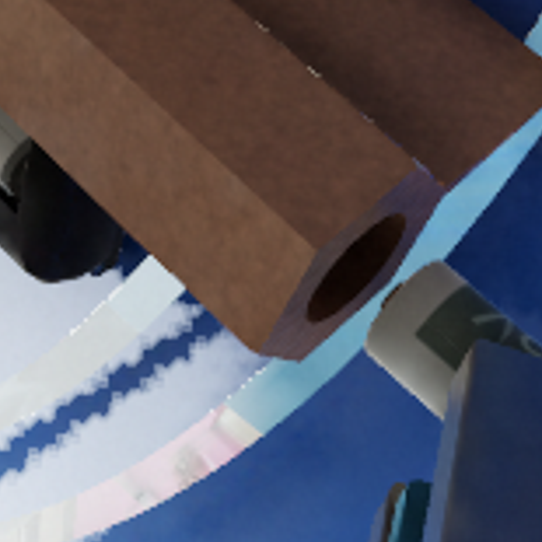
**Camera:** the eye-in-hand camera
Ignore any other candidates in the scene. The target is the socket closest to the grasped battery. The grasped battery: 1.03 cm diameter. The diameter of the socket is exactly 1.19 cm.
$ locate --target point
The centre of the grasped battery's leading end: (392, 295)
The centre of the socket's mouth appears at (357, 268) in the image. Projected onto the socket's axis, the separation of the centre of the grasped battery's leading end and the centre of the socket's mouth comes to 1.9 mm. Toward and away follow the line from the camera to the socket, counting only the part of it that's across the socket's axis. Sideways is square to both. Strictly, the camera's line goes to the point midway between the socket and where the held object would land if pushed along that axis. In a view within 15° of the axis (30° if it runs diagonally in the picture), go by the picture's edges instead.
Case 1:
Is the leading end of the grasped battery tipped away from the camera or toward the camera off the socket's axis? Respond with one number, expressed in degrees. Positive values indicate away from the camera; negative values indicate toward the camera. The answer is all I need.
-1

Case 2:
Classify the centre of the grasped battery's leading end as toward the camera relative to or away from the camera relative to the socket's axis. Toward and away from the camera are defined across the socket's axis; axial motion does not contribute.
Away

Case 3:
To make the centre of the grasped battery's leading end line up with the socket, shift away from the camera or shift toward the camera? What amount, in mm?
7.4 mm toward

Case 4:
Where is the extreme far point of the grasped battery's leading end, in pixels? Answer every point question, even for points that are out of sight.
(401, 304)

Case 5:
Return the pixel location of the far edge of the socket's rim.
(371, 281)

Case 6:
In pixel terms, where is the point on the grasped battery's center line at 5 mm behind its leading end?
(434, 332)

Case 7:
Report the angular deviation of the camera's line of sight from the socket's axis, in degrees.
74

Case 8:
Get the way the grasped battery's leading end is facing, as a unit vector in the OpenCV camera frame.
[-0.75, -0.59, 0.31]

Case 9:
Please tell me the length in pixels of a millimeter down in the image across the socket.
12.1

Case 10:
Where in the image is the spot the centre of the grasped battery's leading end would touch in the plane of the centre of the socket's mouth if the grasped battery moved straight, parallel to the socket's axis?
(376, 281)

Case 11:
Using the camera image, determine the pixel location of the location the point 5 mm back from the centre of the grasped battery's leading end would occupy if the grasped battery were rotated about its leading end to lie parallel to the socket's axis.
(433, 333)
